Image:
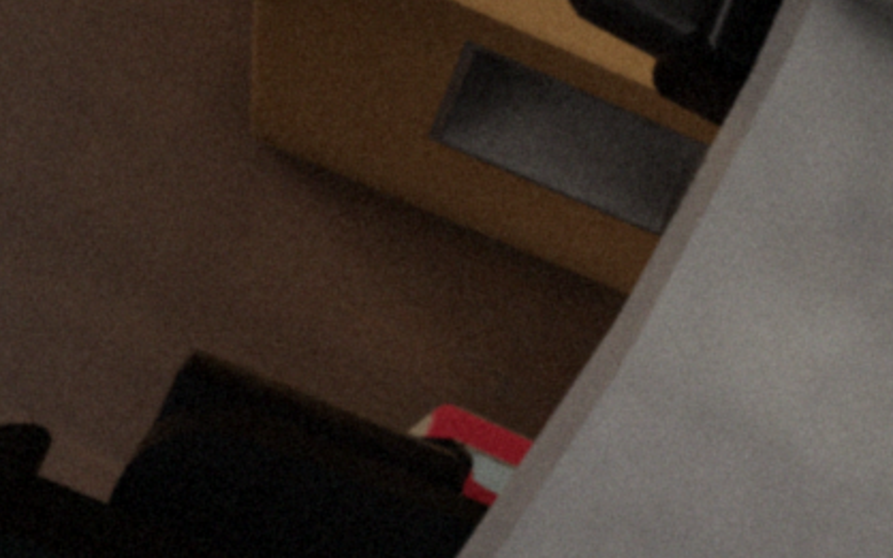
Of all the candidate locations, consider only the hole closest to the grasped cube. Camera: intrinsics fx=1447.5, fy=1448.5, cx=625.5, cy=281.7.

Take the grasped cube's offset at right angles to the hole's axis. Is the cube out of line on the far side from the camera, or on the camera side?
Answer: On the far side from the camera, 19 mm.
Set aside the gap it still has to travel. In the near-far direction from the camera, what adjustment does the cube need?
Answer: Move it nearer the camera.
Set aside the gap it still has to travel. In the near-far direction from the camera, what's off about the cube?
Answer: It's too far from the camera.
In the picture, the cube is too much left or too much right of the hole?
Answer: Too much right
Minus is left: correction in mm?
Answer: -7 mm
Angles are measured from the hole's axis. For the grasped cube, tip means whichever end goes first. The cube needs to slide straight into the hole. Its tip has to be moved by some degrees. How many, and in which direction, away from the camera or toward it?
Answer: 8 degrees, toward the camera.
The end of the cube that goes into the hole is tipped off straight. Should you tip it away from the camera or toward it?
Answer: toward
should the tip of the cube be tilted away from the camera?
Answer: no
